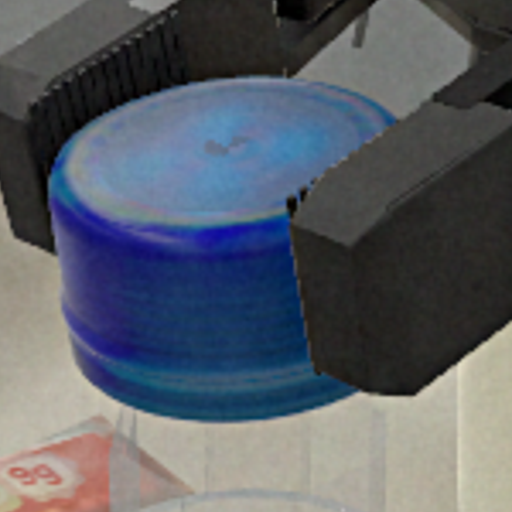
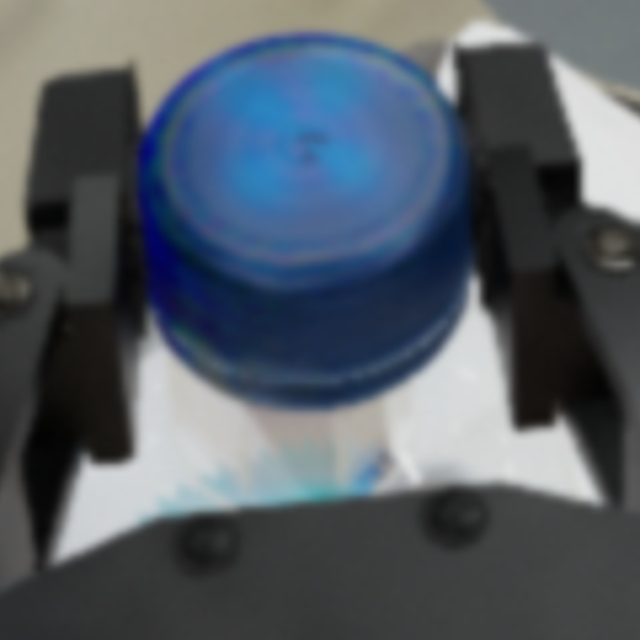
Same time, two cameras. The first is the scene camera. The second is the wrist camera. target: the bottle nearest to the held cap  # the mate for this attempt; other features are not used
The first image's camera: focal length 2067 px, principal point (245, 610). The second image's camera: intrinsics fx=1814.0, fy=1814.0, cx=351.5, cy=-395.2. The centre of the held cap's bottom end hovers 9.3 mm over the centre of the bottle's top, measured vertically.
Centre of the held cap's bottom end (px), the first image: (247, 326)
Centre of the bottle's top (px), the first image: (249, 434)
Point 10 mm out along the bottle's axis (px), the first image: (248, 333)
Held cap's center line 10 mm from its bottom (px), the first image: (236, 225)
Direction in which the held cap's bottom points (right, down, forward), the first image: [0.09, 0.78, 0.62]
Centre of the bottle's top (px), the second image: (290, 306)
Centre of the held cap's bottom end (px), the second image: (309, 269)
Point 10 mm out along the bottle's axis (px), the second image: (287, 250)
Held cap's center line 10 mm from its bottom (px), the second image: (306, 198)
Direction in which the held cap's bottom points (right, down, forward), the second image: [0.02, 0.86, 0.52]
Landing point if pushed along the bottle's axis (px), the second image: (311, 322)
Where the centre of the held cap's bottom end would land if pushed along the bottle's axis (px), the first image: (248, 420)
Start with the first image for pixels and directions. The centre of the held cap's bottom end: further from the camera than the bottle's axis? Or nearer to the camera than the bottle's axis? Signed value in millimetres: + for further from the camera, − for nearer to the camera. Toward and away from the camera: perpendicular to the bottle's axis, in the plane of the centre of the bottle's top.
+3
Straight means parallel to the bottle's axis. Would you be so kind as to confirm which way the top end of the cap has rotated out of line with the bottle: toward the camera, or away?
Toward
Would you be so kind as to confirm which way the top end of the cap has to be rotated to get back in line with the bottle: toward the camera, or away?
Away
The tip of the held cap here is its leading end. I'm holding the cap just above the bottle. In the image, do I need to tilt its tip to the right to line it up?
No
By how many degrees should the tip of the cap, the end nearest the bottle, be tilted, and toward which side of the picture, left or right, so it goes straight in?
5° to the left
